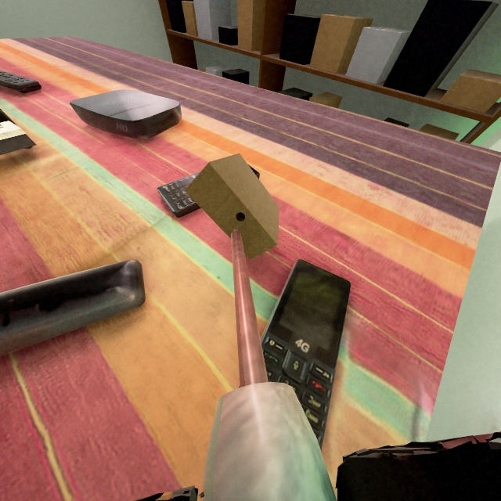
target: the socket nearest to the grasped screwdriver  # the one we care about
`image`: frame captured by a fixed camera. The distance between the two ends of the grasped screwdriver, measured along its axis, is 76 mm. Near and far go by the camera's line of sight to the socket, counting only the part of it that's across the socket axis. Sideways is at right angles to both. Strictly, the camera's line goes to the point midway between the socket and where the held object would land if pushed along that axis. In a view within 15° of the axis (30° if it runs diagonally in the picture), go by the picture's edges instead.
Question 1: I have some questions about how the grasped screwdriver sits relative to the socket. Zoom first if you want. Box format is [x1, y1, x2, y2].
[170, 180, 270, 280]
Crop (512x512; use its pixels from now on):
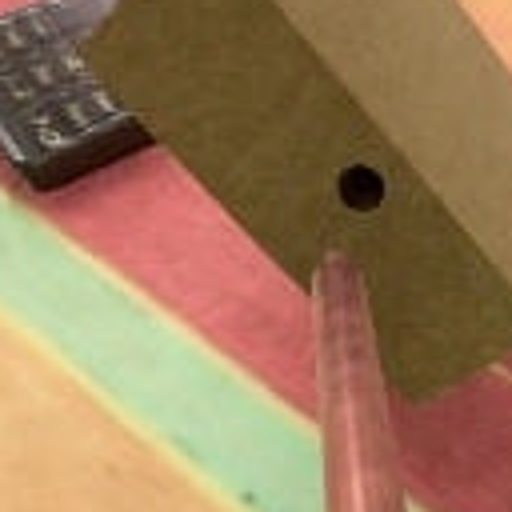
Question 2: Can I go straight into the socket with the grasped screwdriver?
Not yet. Tilt the grasped screwdriver's back end 13° to the left and 10° away from the viewer, pivoting on its leading end. Shift the grasped screwdriver 1 mm to the left and 3 mm away from the viewer. Then slide it straight in.
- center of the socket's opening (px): [361, 188]
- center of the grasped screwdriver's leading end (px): [335, 260]
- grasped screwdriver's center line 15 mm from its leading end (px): [347, 360]
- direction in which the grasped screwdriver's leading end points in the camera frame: [-0.13, -0.52, 0.84]
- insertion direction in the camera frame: [0.16, -0.56, 0.81]
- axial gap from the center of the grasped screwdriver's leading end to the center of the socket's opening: 20 mm
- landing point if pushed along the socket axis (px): [384, 165]
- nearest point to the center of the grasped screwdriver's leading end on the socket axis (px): [307, 287]
